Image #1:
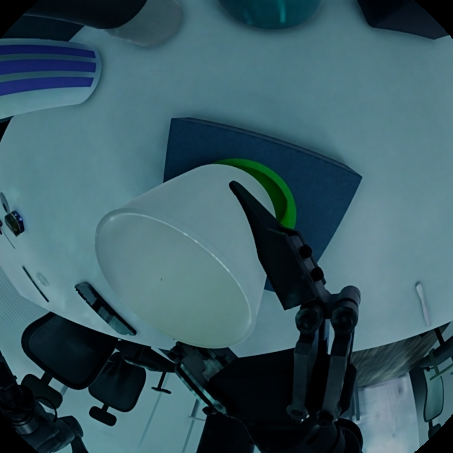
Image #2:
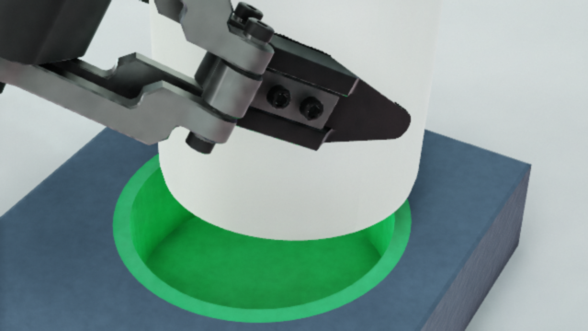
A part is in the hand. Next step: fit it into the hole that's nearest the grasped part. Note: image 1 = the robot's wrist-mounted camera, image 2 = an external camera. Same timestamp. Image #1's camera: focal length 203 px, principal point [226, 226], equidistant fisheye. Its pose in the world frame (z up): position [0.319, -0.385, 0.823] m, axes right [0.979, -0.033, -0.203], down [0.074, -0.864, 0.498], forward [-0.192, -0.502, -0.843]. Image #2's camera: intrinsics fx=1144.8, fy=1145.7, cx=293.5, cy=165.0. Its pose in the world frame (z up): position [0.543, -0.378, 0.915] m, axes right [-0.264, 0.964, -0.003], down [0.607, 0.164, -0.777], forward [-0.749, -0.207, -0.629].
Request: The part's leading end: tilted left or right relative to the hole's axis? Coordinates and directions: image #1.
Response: right
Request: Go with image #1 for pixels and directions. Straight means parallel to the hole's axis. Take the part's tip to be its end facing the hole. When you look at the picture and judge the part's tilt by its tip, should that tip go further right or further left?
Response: The tip should go further left.
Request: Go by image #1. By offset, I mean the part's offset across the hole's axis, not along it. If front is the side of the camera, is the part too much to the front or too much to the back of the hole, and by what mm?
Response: Too much to the front, 2.4 mm.
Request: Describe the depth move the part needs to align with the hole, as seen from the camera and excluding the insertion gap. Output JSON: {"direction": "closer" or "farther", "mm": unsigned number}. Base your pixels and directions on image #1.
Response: {"direction": "farther", "mm": 2.4}
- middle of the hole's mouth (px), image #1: [237, 216]
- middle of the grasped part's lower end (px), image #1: [222, 216]
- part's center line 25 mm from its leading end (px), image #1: [208, 234]
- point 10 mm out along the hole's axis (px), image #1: [234, 223]
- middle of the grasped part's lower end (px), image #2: [288, 169]
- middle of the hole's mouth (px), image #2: [262, 213]
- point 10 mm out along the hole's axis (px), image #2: [261, 187]
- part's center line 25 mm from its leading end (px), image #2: [291, 95]
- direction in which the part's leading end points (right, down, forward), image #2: [-0.04, 0.84, 0.54]
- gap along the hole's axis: 11.5 mm
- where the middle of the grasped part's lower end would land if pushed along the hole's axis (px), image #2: [288, 198]
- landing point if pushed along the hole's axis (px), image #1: [225, 209]
